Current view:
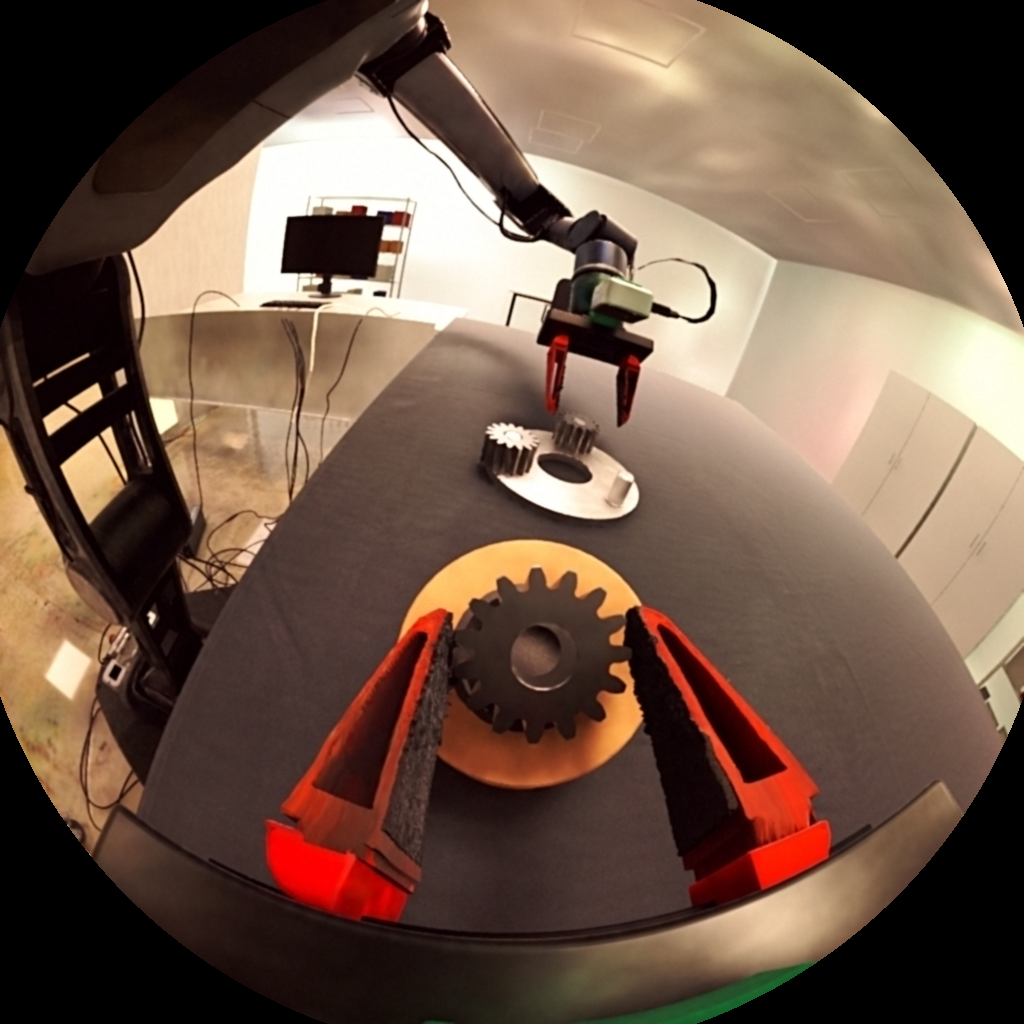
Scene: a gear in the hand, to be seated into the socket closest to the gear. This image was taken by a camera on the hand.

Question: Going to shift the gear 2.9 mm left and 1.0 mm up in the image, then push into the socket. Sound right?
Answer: Not yet. Swing the gear's rear end 4 deg left and 18 deg up in the image, pivoting on its leading end. Then make that move, and slide it straight in.
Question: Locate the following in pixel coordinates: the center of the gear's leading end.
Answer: x=535, y=650
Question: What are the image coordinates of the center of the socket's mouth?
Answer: x=525, y=654
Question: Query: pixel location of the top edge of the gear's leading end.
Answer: x=535, y=579
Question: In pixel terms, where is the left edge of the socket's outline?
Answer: x=457, y=654
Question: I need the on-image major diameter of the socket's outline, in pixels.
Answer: 136 px
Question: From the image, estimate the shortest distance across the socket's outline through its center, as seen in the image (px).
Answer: 129 px
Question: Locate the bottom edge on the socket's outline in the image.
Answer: x=526, y=722
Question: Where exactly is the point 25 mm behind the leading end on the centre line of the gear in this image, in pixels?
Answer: x=544, y=656
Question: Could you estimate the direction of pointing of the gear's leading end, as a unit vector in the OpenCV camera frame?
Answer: [-0.02, 0.31, 0.95]
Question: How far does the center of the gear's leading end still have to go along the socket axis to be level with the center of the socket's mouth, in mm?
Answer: Can't tell exactly from nearly end-on: probably 1 to 14 mm. A look from the side would help.
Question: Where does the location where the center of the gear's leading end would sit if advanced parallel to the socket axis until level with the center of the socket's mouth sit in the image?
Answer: x=535, y=656
